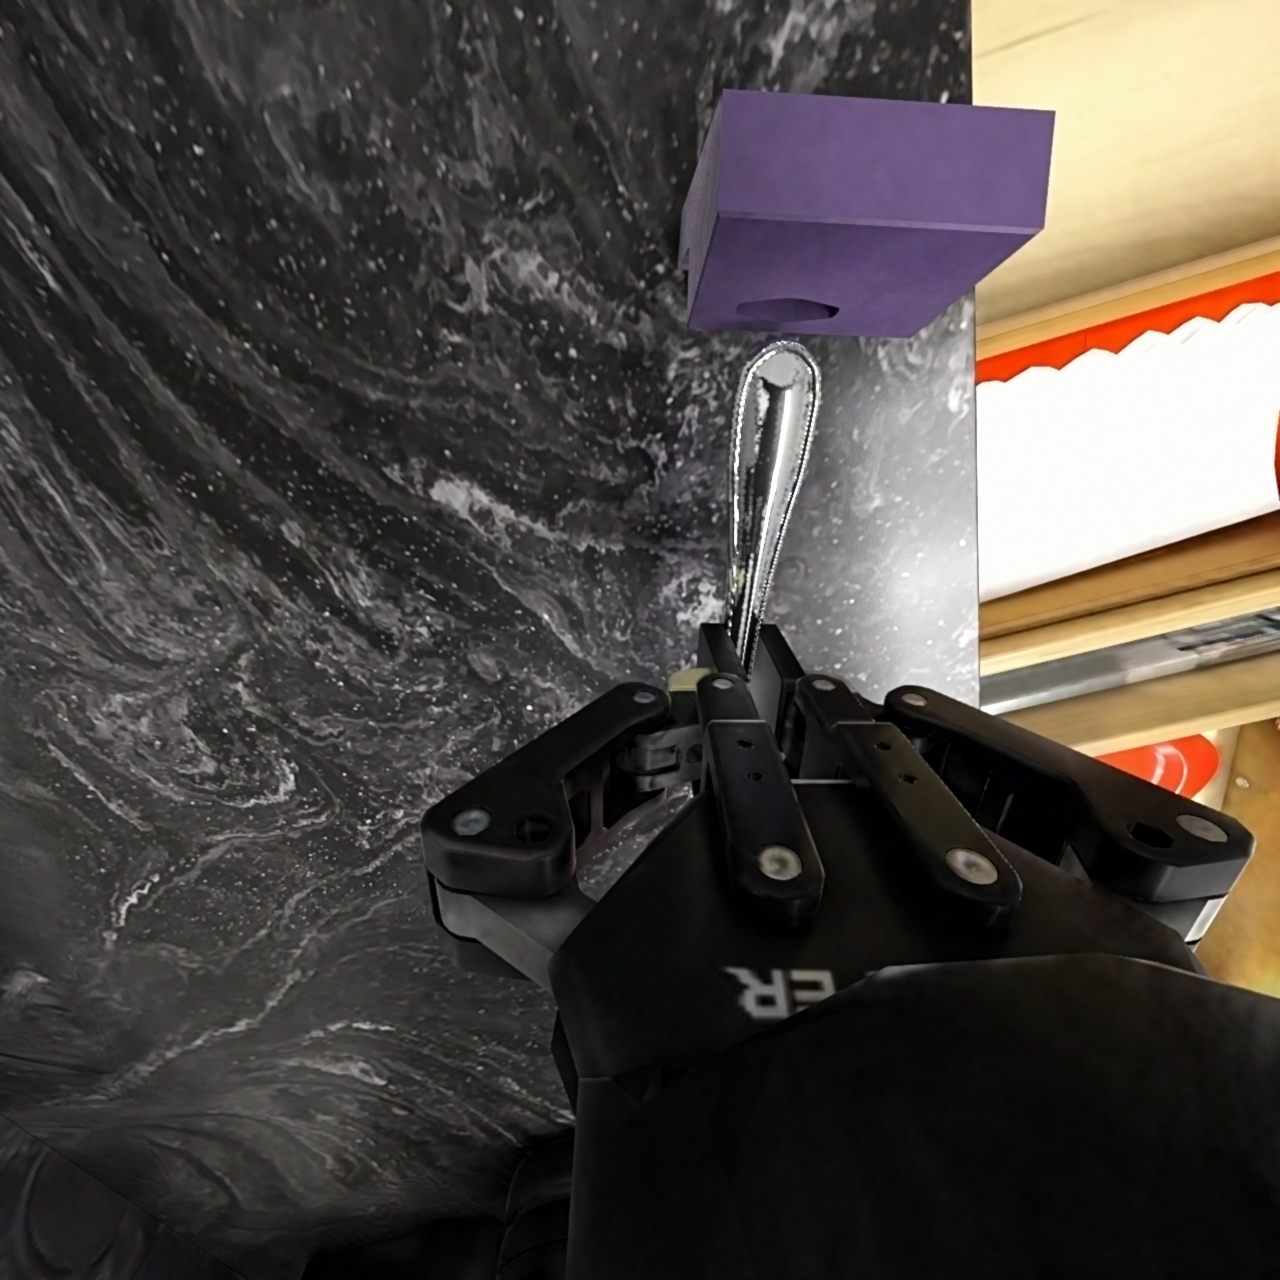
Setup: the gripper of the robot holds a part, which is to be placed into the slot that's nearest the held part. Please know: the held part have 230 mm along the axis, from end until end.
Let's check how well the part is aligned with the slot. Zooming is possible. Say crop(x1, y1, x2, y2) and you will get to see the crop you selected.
crop(550, 250, 960, 660)
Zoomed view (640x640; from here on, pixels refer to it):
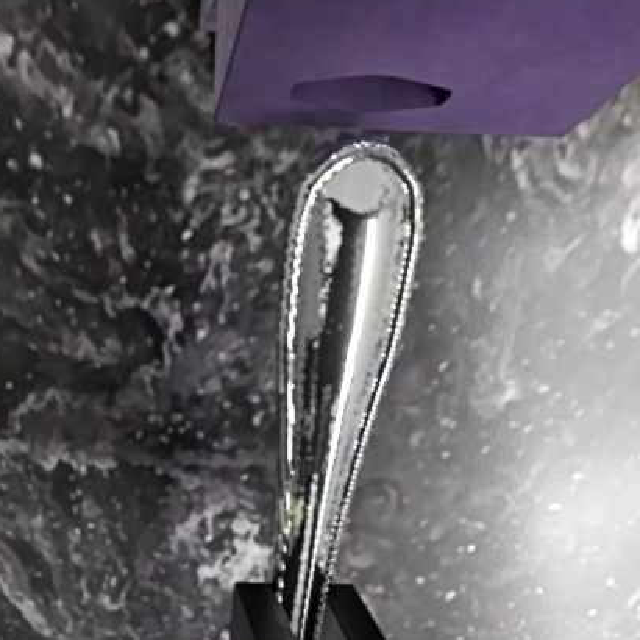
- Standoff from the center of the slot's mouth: 5.7 mm
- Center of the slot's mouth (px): (369, 94)
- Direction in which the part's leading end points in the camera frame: [0.02, -0.84, -0.54]
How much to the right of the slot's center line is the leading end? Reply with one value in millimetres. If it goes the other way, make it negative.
-0.1
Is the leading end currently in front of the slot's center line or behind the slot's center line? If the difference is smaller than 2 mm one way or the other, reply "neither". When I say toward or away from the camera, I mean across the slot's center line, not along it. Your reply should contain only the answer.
neither
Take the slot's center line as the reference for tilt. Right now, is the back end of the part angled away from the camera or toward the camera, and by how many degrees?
Away from the camera, 26 degrees
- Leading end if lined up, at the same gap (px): (367, 138)
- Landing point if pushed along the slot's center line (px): (369, 94)
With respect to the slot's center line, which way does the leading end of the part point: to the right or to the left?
Right
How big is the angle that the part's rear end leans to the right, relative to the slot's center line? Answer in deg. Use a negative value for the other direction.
-5
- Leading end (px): (366, 137)
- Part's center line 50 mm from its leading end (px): (320, 469)
